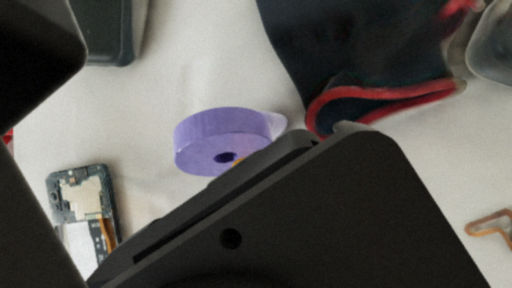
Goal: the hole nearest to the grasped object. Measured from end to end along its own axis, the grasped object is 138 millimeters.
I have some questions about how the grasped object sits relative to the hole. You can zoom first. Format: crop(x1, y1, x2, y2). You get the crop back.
crop(180, 120, 280, 220)
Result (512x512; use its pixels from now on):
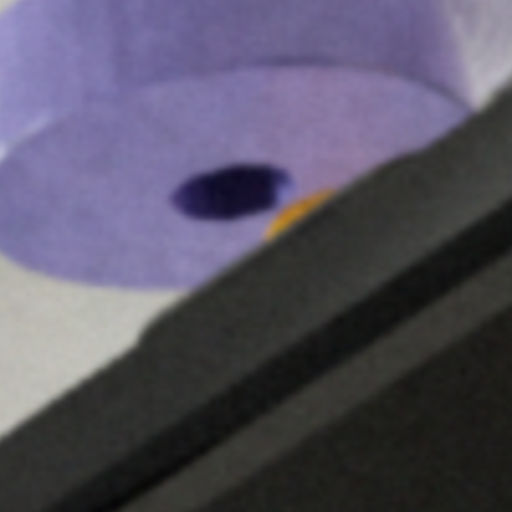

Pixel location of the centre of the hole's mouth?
[234, 193]

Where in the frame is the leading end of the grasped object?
[309, 212]

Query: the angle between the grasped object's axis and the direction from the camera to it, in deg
67.1°

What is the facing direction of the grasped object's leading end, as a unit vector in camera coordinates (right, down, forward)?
[-0.44, -0.80, 0.41]

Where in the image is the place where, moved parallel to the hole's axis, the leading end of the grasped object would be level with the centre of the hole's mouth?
[304, 187]

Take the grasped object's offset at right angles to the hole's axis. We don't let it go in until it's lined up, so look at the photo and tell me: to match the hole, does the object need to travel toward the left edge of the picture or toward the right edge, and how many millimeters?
Toward the left edge, 8 mm

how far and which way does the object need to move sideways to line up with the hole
8 mm left

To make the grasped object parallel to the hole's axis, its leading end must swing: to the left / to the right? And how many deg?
right, 16.0°

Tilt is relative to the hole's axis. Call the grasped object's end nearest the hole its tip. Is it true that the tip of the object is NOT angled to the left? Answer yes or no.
no
